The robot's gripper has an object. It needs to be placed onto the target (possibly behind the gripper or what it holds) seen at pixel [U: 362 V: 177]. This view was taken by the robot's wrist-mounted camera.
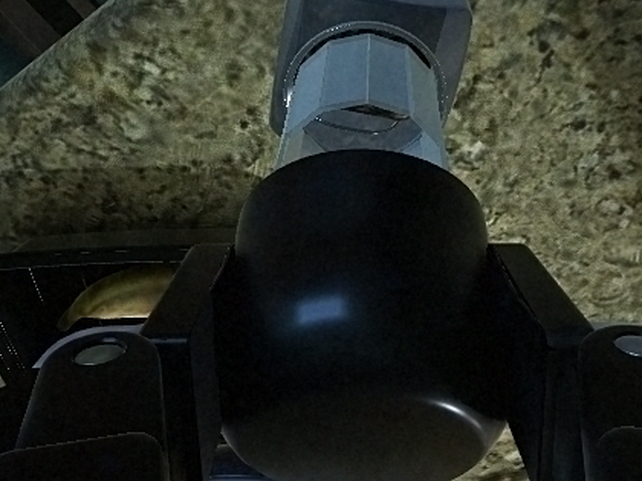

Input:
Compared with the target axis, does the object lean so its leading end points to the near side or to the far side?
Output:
Near side
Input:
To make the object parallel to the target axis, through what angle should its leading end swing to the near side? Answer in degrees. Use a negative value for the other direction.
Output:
-12
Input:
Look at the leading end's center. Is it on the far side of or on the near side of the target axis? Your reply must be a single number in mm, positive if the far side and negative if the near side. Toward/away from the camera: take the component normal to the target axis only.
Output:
-7
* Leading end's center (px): x=361, y=238
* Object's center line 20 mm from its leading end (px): x=360, y=330
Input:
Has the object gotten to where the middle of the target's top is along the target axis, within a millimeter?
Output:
No
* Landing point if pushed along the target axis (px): x=364, y=153
